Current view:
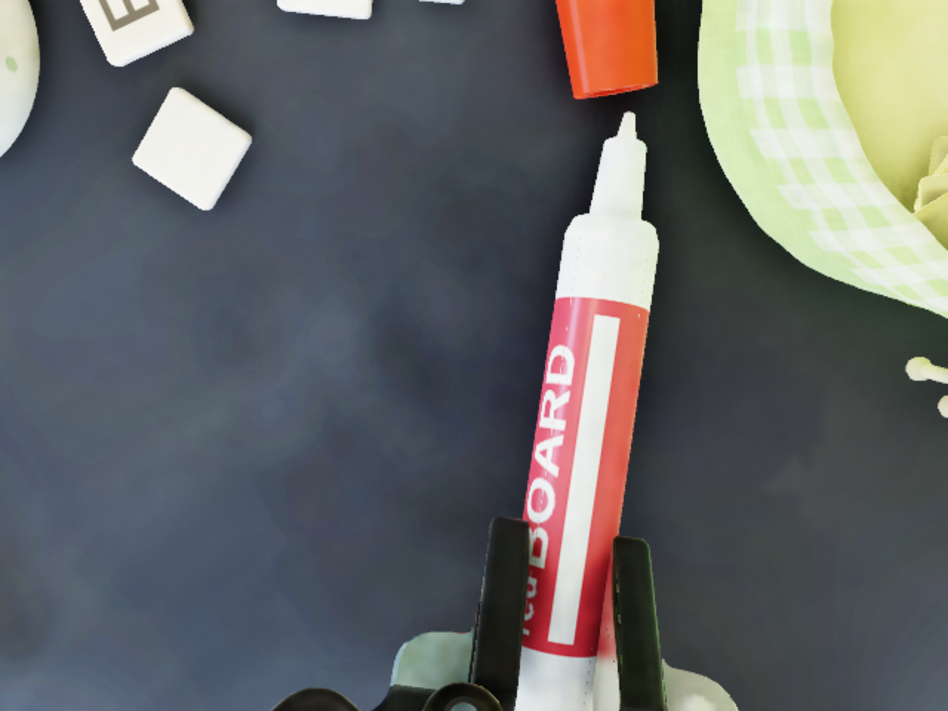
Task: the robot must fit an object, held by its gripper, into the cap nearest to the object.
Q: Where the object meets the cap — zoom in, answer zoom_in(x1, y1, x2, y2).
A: zoom_in(500, 20, 750, 270)
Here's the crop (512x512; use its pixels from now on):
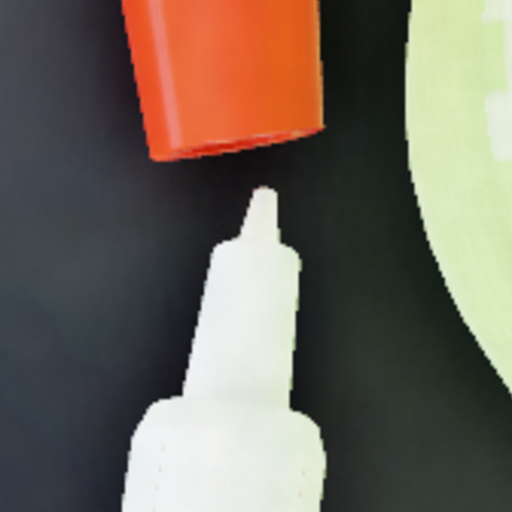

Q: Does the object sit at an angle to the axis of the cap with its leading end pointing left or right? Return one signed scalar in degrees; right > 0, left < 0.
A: 14

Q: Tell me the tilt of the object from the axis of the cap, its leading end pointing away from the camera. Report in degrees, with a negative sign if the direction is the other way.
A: 19

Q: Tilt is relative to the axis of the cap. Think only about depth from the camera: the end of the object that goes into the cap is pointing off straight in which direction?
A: Away from the camera
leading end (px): (265, 190)
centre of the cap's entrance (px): (236, 144)
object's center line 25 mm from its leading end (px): (228, 449)
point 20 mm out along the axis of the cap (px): (261, 358)
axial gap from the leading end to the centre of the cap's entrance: 4.6 mm
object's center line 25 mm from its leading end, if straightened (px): (296, 454)
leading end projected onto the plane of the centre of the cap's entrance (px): (260, 140)
